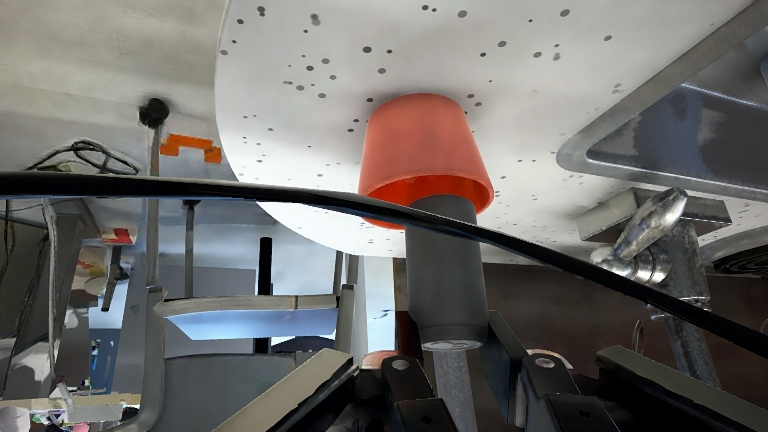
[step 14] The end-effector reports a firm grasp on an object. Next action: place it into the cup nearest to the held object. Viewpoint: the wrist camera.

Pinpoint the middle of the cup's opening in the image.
(424, 205)
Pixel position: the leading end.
(439, 207)
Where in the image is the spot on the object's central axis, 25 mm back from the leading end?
(444, 267)
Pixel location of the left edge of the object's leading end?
(404, 210)
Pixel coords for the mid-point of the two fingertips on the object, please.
(445, 329)
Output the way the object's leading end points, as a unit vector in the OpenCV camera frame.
[-0.02, -0.90, 0.43]
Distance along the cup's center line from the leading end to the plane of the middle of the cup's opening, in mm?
5 mm
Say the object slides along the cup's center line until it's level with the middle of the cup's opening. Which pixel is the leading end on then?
(437, 196)
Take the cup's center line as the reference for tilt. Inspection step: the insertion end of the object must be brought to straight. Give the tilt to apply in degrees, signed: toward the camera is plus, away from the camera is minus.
3.0°
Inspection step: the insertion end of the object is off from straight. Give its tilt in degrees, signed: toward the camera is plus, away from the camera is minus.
-3.0°
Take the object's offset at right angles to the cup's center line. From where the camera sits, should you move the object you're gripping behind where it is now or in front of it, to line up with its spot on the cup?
Behind
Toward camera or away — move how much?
8 mm away from the camera.
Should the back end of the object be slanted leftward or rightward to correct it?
It should be slanted rightward.
